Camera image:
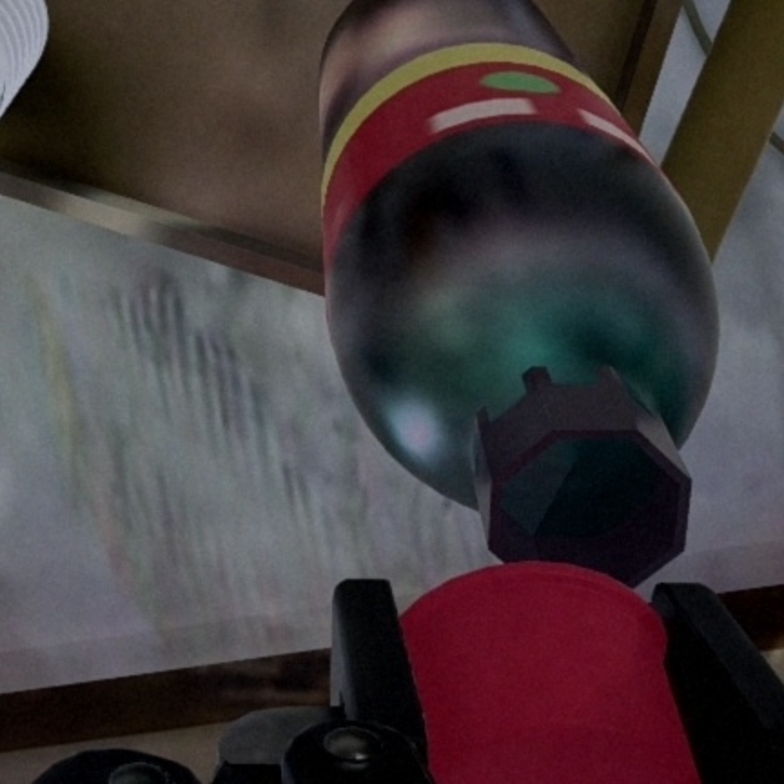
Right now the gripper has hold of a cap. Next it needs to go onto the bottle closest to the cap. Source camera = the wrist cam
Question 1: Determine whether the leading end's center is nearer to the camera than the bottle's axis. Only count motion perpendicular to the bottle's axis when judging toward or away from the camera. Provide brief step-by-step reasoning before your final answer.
Leading end at (522, 667), bottle at (587, 516)
Gap along the axis ≈ 19.5 mm
Pushed straight on, it lands at (498, 568)
Its miss has a component of 28.8 px further from the camera
Scale that way ≈ 6.83 px/mm
Offset = 28.8 / 6.83 = 4.2 mm
Final answer: No

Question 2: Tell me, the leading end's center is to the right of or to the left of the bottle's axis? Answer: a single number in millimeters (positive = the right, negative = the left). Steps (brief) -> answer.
Leading end at (522, 667), bottle at (587, 516)
Gap along the axis ≈ 19.5 mm
Pushed straight on, it lands at (498, 568)
Its miss has a component of 101.1 px to the left
Scale that way ≈ 8.13 px/mm
Offset = 101.1 / 8.13 = 12.4 mm
Final answer: -12.4

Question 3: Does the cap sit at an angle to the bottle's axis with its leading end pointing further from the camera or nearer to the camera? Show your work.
Leading end at (522, 667)
10 mm back along its center line: (536, 738)
If it were straight, that would be at (536, 727)
The difference has a component of 11.7 px further from the camera
At about 7.58 px/mm, that's 11.7 / 7.58 = 1.5 mm
Its rear end leans asin(1.5 / 10) = 9° that way, so its leading end points nearer to the camera
Final answer: Nearer
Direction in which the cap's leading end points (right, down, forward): [0.04, -0.51, 0.86]
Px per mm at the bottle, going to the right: 8.3
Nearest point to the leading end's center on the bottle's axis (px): (622, 611)
